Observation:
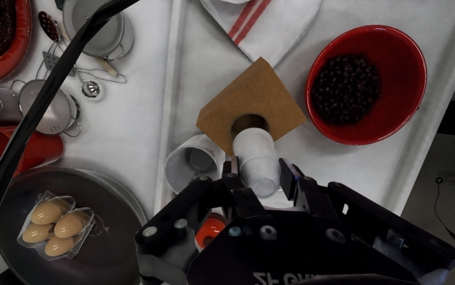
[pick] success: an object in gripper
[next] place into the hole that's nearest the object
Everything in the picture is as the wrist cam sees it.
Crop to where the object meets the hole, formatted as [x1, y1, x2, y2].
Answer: [170, 90, 320, 240]
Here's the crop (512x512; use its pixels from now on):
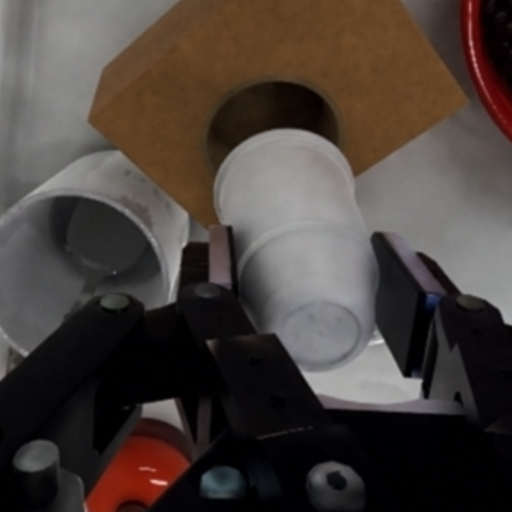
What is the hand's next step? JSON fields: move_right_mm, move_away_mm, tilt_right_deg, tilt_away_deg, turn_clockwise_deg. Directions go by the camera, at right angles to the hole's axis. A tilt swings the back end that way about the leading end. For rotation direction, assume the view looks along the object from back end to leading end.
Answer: {"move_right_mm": 0.3, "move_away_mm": -3.1, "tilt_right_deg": -1, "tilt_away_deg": 7, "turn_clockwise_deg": 0}
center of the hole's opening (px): (272, 142)
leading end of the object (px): (283, 192)
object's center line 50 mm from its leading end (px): (304, 279)
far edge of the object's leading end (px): (296, 249)
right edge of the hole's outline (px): (338, 126)
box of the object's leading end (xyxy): [213, 127, 352, 250]
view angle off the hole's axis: 31°
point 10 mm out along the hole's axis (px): (275, 156)
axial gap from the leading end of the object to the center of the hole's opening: 28.5 mm
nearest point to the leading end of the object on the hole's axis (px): (282, 184)
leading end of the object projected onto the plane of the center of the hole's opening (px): (273, 149)
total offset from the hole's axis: 3.2 mm
